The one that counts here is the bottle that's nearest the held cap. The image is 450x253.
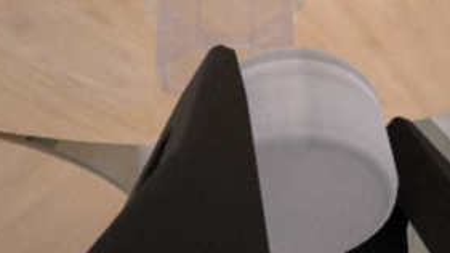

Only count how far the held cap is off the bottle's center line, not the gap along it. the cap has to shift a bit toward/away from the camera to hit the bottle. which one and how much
away, 1.2 mm

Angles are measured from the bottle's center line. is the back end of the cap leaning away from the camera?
no

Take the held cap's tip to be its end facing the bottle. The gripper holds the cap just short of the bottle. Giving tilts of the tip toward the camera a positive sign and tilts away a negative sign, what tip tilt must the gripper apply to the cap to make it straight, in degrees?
+22°

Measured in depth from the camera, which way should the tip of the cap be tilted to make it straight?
Toward the camera

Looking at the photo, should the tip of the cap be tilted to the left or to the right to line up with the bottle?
To the left.

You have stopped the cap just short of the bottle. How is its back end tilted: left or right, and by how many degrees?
Left, 2°

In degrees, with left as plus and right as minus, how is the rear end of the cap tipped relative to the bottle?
+2°

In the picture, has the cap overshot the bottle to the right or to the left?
It has overshot to the right.

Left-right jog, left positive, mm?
11.2 mm
